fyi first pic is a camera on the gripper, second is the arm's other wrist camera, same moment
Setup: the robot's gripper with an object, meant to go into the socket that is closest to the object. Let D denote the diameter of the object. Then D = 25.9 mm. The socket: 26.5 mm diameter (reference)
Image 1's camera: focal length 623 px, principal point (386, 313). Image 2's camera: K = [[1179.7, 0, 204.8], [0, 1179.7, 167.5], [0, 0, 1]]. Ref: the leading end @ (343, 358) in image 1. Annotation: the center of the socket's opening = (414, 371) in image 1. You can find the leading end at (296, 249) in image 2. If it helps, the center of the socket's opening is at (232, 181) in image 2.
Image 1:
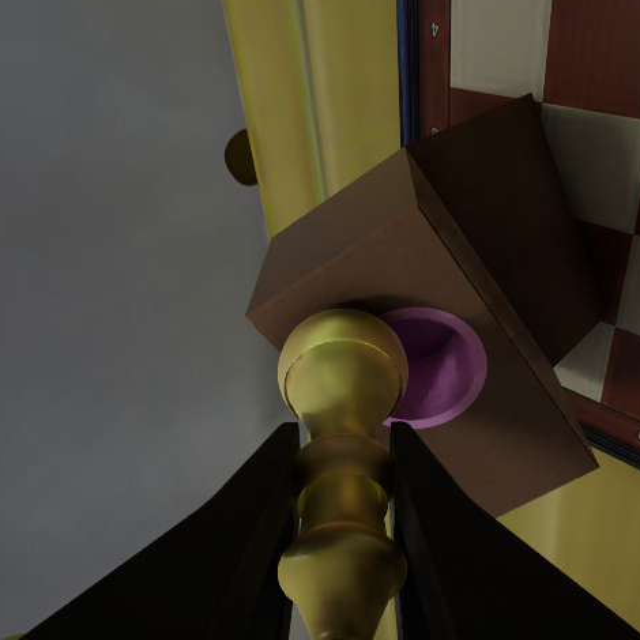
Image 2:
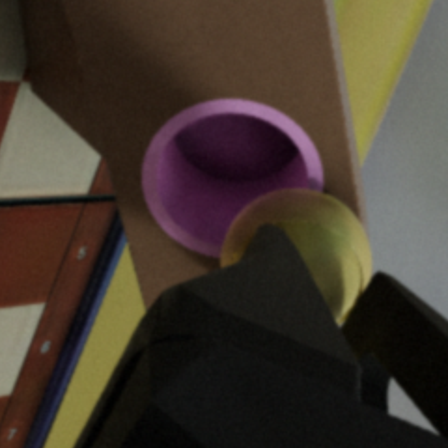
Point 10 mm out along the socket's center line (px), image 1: (417, 399)
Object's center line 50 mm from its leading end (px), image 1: (342, 564)
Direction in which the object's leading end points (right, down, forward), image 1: [-0.06, -0.50, 0.86]
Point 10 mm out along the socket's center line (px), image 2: (229, 210)
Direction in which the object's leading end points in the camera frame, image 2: [0.09, -0.44, 0.89]
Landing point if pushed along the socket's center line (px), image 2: (296, 239)
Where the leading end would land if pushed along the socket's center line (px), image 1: (343, 350)
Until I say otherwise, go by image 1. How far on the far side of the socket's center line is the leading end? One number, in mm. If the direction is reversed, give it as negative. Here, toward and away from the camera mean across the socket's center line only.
-6.2
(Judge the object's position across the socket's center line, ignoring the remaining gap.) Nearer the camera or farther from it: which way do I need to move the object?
Farther from it.
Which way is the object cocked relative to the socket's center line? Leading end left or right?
Left
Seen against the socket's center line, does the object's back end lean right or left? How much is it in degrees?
Right, 2°
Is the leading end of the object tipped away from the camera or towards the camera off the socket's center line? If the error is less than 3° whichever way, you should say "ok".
ok
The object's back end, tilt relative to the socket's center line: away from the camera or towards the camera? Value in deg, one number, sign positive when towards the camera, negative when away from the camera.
-1
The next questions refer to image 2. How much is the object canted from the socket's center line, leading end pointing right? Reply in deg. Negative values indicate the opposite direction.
1
